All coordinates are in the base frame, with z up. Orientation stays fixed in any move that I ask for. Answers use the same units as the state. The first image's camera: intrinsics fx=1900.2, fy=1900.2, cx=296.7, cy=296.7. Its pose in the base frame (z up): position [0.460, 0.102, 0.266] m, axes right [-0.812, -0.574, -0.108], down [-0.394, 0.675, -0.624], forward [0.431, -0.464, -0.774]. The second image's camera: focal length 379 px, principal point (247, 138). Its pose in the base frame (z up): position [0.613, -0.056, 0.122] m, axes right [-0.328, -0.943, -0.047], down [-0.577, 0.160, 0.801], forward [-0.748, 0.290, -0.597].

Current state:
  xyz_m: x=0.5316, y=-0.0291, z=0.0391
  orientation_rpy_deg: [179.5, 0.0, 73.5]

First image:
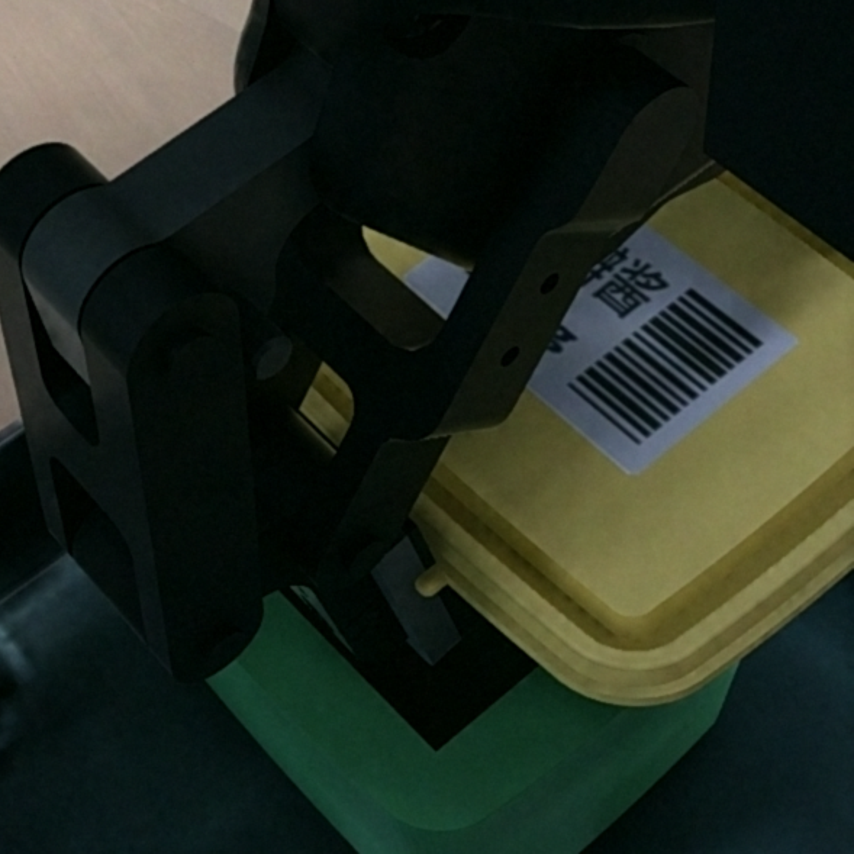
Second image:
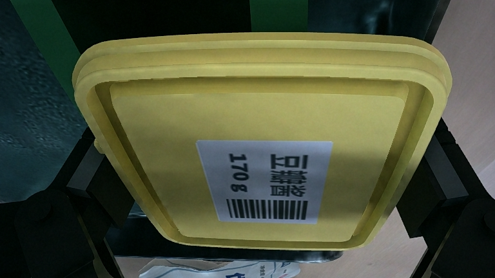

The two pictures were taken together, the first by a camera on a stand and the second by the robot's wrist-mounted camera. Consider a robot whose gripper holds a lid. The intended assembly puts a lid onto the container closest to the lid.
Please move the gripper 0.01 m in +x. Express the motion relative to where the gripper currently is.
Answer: x=0.0100, y=0.0000, z=0.0000
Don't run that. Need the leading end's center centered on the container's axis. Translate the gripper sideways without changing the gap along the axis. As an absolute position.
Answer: x=0.5462, y=-0.0111, z=0.0391
